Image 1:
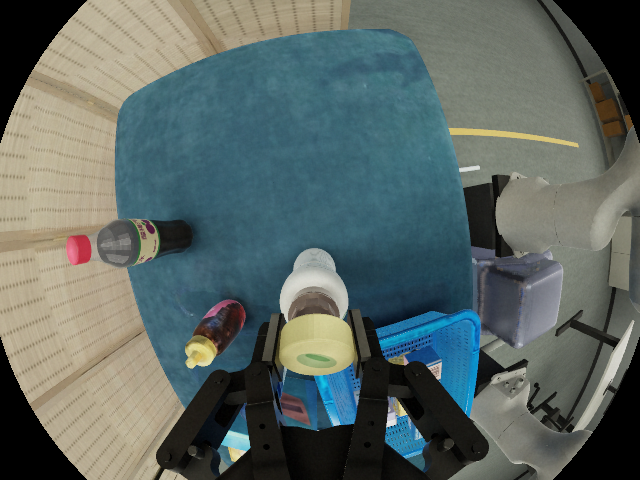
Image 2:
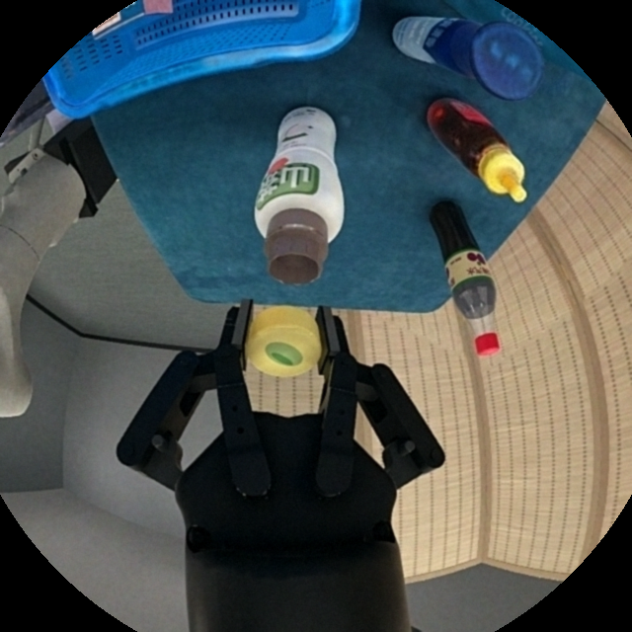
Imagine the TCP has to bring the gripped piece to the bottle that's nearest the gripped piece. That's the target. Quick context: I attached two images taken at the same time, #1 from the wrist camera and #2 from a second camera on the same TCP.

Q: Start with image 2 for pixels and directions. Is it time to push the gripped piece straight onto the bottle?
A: No. Swing the gripped piece's back end 3.0 degrees left and 27.1 degrees to the far side, pivoting on its leading end. Move the gripped piece 3.3 mm right and 11.5 mm to the near side. Then push it straight on.
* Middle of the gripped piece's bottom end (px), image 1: [316, 334]
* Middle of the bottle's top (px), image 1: [313, 325]
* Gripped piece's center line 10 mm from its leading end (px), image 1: [316, 348]
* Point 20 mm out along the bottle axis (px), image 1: [313, 338]
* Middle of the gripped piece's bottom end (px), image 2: [284, 332]
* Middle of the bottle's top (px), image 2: [294, 270]
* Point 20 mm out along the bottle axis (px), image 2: [292, 298]
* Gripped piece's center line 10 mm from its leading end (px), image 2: [284, 344]
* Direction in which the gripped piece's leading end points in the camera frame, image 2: [-0.10, -0.61, 0.78]
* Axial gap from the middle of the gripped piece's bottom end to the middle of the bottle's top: 36.5 mm
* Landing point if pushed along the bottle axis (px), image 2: [288, 279]
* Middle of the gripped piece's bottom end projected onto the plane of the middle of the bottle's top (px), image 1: [316, 310]

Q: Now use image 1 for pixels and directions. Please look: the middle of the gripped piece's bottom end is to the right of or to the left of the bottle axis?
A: Right

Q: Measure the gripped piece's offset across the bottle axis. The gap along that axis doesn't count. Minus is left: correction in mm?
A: -1.6 mm

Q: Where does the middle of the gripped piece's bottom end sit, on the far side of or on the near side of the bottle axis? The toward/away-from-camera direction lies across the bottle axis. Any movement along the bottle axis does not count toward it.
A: Near side

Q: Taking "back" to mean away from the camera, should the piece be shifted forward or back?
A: back
